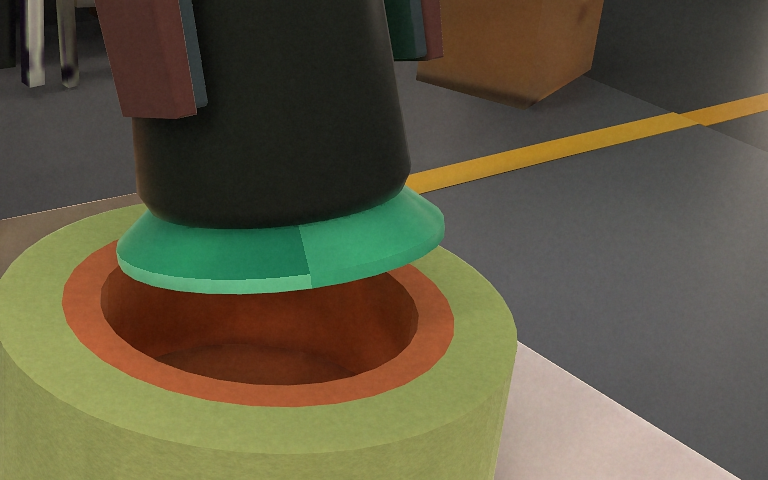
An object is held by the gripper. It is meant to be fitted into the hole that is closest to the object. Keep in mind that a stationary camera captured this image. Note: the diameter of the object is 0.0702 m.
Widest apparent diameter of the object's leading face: 325 px
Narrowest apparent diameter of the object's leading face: 90 px
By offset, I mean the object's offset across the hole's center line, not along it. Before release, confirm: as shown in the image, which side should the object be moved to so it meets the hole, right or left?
Left
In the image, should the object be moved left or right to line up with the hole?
Left
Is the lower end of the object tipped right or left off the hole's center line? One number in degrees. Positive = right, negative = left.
10
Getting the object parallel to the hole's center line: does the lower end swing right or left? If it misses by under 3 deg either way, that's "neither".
Left
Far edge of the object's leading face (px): x=289, y=199
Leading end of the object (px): x=282, y=241
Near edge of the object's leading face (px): x=273, y=293
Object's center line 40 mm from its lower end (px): x=264, y=57
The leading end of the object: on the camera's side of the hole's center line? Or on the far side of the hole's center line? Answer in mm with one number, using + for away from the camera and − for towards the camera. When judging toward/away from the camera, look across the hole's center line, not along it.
-4
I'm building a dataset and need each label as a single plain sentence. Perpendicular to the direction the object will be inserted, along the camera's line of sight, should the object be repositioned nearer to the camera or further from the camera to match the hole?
It should be repositioned further from the camera.
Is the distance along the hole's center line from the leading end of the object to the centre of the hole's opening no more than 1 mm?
No
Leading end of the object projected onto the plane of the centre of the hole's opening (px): x=275, y=312
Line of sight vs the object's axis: 74 deg
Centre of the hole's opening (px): x=261, y=301
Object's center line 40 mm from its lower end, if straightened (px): x=298, y=65
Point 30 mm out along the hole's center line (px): x=272, y=179
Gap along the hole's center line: 17 mm
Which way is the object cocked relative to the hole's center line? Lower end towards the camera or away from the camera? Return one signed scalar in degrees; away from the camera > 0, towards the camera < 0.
-9
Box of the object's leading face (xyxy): [119, 198, 443, 294]
